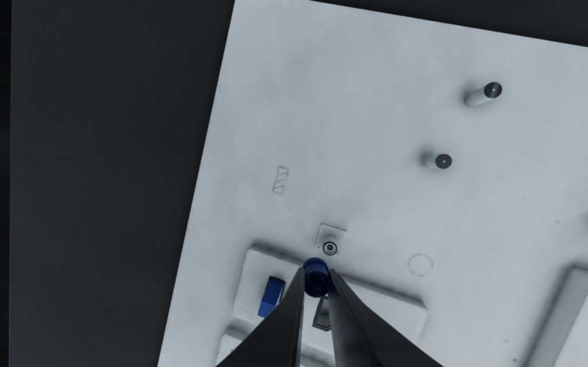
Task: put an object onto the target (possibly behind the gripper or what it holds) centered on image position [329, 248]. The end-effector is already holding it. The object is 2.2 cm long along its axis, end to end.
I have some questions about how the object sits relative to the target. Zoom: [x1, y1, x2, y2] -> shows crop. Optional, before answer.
[270, 240, 370, 340]
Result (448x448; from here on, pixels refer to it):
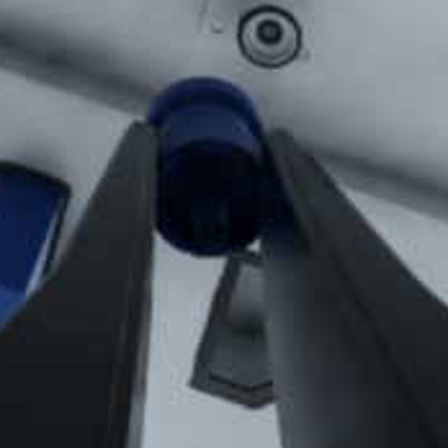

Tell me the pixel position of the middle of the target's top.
[269, 38]

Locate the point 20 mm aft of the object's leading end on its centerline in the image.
[212, 229]

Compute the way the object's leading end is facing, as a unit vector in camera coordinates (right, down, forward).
[0.05, -0.11, 0.99]

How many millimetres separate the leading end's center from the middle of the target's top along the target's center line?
14 mm

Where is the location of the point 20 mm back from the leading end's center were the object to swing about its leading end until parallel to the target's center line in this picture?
[186, 224]

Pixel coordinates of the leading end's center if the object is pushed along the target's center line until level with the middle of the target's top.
[211, 82]

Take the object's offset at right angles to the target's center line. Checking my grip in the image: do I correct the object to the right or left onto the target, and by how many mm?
Right, 7 mm

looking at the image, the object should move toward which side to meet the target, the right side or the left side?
the right side

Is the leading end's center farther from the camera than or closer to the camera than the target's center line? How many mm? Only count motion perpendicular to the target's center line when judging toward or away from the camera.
farther, 7 mm
